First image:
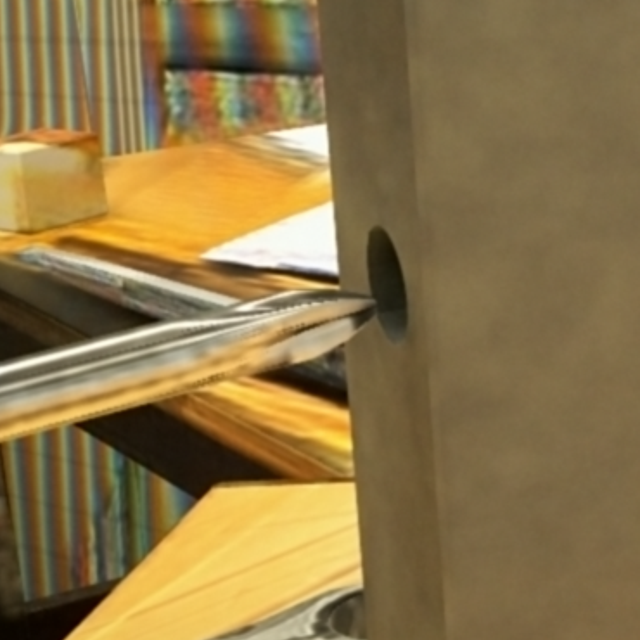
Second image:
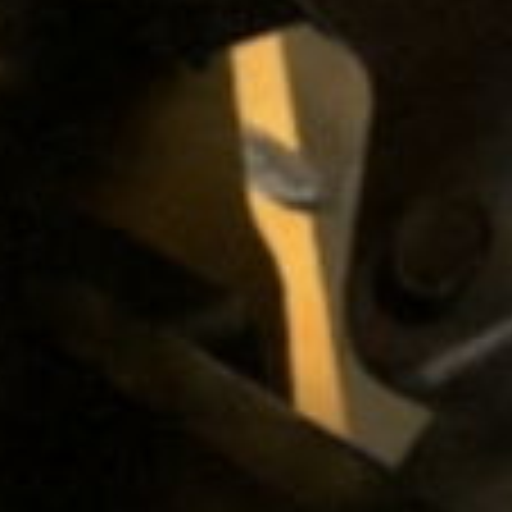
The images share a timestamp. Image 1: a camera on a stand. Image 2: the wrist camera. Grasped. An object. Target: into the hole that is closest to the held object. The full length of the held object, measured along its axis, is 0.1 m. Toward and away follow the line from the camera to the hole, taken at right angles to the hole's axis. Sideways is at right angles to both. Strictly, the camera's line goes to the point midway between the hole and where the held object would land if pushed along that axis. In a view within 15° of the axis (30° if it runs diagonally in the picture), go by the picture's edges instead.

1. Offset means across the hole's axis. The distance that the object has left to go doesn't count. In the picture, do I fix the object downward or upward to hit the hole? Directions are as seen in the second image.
Fix it upward in the picture.
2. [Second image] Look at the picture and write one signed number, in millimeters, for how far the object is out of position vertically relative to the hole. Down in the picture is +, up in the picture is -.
+4 mm
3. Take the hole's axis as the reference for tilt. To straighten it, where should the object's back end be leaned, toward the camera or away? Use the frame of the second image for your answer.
It should be leaned toward the camera.
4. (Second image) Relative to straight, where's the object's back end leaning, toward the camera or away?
It's leaning away from the camera.
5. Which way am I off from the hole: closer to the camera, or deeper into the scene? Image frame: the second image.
Deeper into the scene.
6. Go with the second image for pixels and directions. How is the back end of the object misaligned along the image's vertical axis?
Tilted up
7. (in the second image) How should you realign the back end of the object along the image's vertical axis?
Tilt it down
